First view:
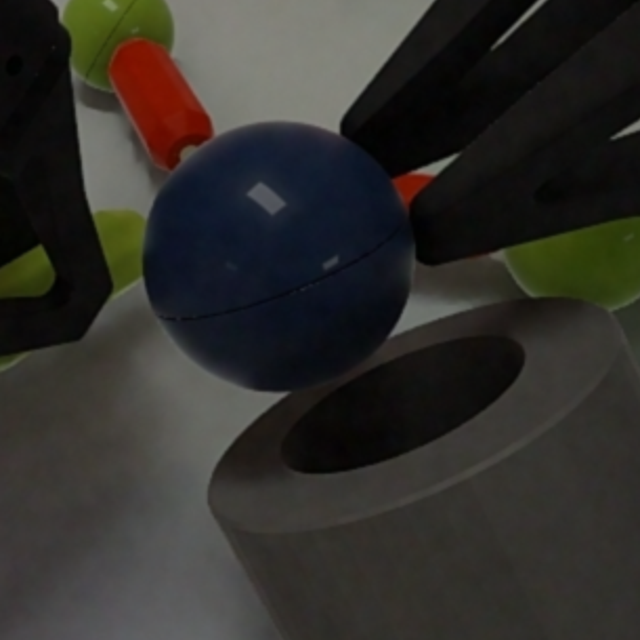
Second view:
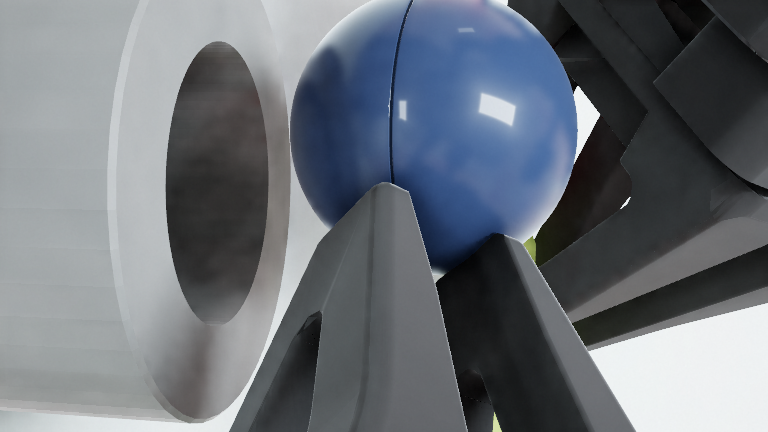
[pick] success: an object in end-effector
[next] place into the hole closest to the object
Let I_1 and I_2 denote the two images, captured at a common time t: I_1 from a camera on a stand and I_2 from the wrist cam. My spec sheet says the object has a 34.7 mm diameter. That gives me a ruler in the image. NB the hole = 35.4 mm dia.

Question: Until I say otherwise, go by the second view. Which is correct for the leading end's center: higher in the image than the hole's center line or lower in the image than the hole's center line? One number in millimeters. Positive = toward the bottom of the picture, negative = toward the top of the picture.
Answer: -6.7

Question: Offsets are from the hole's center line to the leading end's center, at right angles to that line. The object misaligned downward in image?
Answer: No

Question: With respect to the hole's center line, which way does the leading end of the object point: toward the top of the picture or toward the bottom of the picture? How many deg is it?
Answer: 0°

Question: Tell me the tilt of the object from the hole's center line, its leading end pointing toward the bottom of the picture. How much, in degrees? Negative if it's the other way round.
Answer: 0

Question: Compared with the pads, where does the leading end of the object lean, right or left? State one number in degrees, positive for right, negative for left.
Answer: -45

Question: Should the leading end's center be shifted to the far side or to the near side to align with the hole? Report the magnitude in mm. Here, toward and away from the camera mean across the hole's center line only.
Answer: 4.2 mm to the near side

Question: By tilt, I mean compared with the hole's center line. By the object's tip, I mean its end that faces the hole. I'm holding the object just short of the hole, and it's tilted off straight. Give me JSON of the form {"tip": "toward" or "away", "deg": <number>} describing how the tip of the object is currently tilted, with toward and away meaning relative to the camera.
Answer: {"tip": "away", "deg": 7}
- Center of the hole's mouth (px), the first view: (397, 401)
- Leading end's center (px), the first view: (322, 375)
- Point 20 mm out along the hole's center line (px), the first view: (332, 272)
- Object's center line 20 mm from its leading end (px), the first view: (268, 238)
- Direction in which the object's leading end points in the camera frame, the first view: [0.39, 0.89, 0.23]
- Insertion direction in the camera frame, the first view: [0.47, 0.87, 0.14]
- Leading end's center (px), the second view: (301, 132)
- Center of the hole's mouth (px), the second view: (224, 184)
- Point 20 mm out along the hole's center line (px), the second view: (380, 187)
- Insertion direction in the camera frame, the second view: [-0.98, -0.02, 0.19]
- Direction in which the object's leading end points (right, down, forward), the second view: [-0.95, -0.03, 0.30]
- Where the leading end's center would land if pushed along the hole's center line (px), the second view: (236, 132)
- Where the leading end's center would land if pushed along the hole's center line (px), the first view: (351, 431)
